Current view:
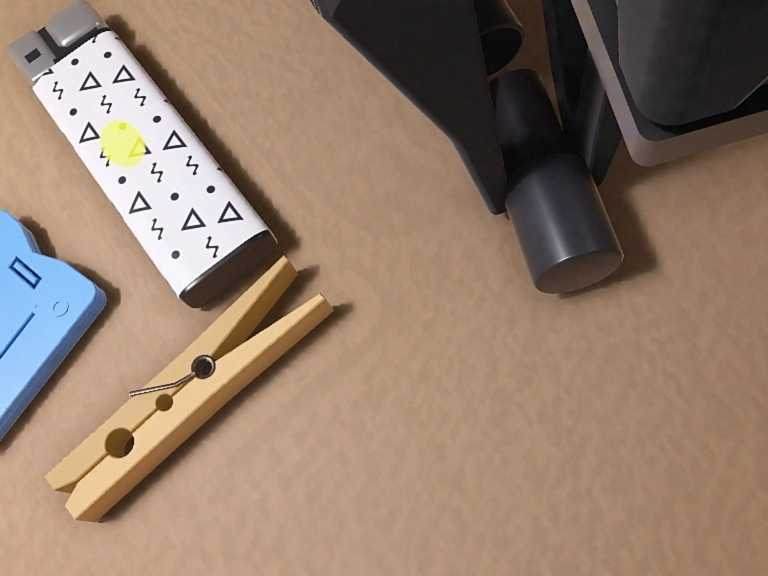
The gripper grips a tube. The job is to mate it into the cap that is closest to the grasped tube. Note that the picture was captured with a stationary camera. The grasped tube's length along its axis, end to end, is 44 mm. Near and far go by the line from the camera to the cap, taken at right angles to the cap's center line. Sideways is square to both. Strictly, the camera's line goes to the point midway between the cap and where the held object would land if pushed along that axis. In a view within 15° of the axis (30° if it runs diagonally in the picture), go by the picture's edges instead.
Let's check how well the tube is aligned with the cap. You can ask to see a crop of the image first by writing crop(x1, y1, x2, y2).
crop(280, 0, 700, 420)
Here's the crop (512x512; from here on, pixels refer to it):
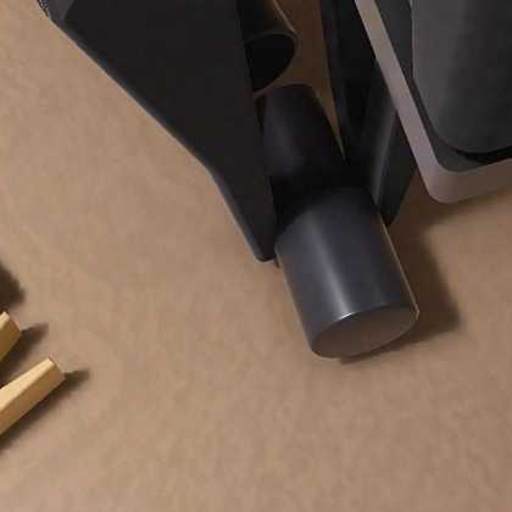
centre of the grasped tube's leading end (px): (281, 110)
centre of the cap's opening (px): (255, 66)
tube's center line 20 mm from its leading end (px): (317, 207)
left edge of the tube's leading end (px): (244, 127)
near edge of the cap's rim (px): (242, 45)
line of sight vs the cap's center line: 58.5 degrees
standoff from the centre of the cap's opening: 10.3 mm
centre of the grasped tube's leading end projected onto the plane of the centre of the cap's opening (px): (254, 65)
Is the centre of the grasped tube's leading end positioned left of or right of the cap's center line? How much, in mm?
0.0 mm
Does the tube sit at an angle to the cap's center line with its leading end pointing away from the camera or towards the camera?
away
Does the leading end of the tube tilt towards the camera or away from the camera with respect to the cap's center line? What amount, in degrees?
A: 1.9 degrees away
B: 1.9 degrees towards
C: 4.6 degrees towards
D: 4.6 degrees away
D
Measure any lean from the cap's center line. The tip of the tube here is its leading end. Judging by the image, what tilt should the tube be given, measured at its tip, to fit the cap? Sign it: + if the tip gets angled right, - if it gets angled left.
-8.8°
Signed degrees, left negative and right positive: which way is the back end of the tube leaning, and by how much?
-8.8°
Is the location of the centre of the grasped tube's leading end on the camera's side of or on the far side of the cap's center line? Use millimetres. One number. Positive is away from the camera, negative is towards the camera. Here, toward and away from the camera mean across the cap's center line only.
-0.4
